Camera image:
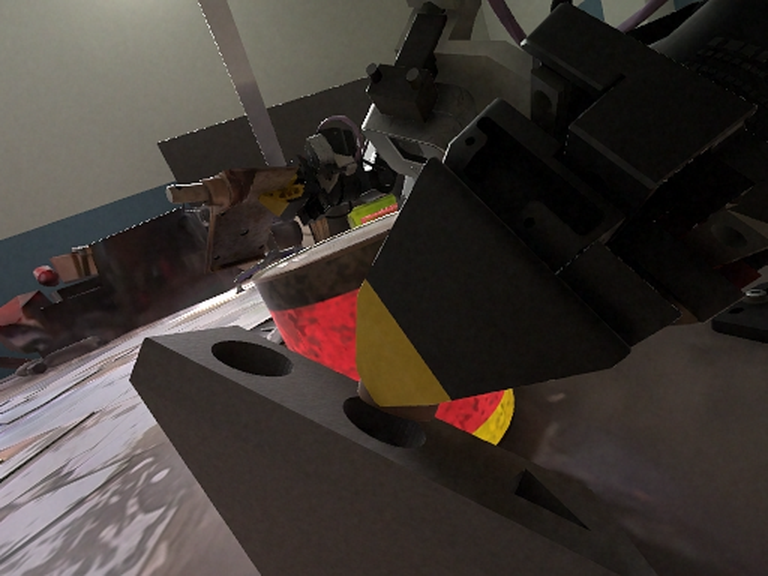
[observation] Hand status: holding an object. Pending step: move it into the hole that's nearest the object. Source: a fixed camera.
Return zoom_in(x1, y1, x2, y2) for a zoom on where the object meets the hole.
zoom_in(290, 340, 470, 520)
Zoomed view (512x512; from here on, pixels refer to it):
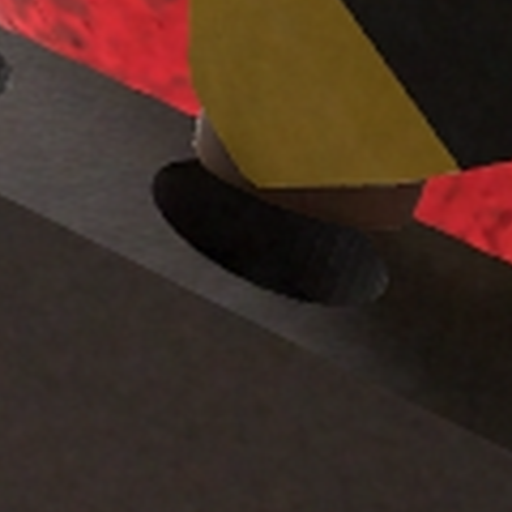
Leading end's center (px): [299, 186]
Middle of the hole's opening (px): [269, 224]
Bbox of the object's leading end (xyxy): [190, 144, 410, 235]
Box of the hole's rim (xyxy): [151, 158, 385, 306]
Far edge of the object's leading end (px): [308, 165]
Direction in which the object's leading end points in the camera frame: [-0.30, 0.95, -0.12]
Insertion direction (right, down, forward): [-0.36, 0.93, 0.04]
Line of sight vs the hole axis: 66.9 deg
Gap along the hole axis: 6 mm
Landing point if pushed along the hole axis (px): [281, 231]
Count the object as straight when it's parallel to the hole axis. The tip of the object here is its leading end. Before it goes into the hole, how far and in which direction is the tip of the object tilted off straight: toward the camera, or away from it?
8.5° toward the camera
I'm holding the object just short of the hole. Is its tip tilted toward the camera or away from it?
Toward the camera.
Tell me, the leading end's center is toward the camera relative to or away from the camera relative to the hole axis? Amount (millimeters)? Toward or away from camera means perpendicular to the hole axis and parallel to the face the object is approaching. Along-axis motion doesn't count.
0 mm
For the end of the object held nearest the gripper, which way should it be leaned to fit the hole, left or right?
right
